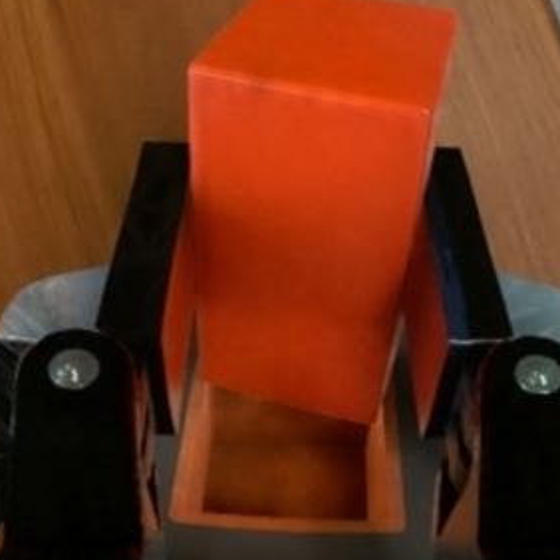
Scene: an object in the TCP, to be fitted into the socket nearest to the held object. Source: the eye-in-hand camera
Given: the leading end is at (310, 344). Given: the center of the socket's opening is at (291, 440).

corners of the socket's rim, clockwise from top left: (208, 365), (380, 374), (389, 520), (185, 510)
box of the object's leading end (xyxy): [198, 270, 409, 429]
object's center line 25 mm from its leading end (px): (319, 239)
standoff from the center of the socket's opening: 10.4 mm
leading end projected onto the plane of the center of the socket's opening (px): (306, 380)
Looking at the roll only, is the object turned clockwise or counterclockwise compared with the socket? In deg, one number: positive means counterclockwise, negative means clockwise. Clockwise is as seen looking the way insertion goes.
-15
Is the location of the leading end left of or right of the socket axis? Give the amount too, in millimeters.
right, 1.7 mm
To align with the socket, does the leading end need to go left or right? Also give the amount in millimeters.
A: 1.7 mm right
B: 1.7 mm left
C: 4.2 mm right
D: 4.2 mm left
B
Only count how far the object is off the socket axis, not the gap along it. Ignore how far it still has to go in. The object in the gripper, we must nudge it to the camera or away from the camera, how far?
To the camera, 14.0 mm.
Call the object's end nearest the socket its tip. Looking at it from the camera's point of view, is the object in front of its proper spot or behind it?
behind
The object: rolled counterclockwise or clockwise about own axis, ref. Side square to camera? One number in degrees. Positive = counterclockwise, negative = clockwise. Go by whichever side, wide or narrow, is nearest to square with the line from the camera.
-12
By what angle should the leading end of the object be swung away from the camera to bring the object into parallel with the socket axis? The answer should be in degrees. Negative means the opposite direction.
-1
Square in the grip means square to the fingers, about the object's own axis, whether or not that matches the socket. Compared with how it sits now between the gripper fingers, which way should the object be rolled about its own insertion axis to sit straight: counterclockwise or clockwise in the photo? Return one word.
counterclockwise
